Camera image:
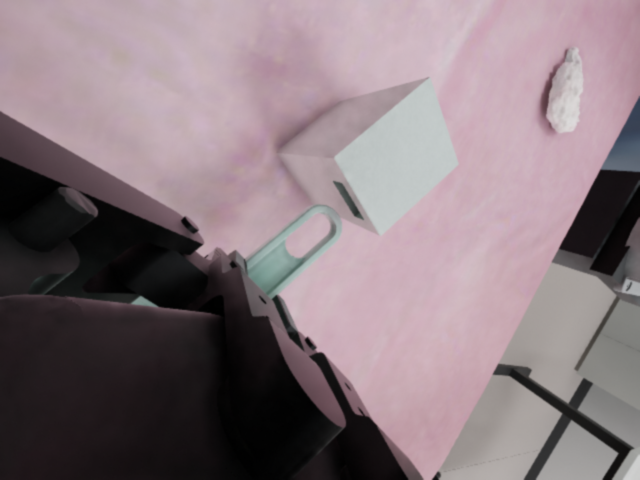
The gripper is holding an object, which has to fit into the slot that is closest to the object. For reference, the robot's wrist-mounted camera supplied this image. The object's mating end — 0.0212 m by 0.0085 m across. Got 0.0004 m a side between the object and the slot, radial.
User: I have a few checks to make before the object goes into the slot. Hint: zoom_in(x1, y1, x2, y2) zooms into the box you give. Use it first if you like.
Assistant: zoom_in(240, 150, 390, 300)
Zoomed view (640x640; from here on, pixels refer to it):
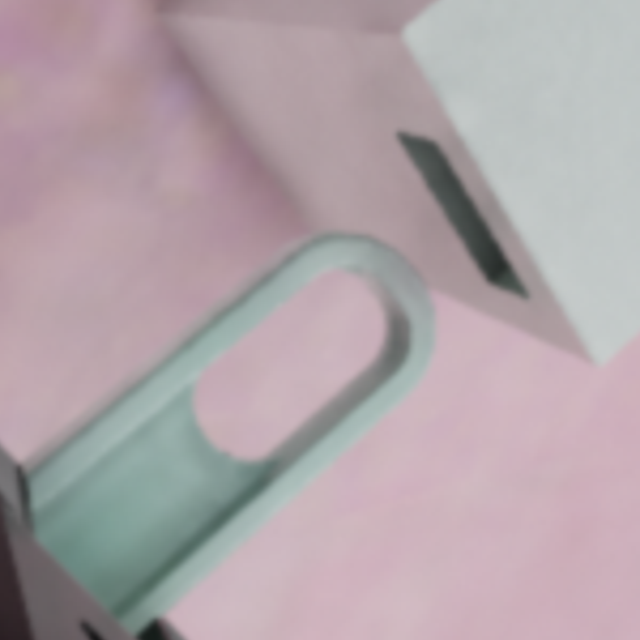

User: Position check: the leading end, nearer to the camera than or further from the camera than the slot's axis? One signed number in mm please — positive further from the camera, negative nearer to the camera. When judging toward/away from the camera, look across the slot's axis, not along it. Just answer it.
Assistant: 6.9

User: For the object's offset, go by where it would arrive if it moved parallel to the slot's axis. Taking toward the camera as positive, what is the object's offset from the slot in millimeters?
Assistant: -6.9 mm

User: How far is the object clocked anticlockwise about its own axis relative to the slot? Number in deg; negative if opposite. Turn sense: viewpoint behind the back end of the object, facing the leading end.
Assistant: 12
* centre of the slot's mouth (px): [463, 217]
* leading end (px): [405, 268]
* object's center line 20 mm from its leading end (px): [271, 384]
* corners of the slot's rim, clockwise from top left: [392, 130], [435, 140], [533, 302], [487, 282]
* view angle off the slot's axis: 72 degrees
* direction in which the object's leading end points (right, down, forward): [0.75, -0.65, 0.12]
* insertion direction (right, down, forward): [0.74, -0.66, 0.14]

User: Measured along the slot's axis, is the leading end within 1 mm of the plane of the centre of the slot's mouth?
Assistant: no
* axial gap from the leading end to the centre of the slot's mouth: 6.8 mm
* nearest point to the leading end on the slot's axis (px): [417, 257]
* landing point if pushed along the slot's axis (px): [450, 229]
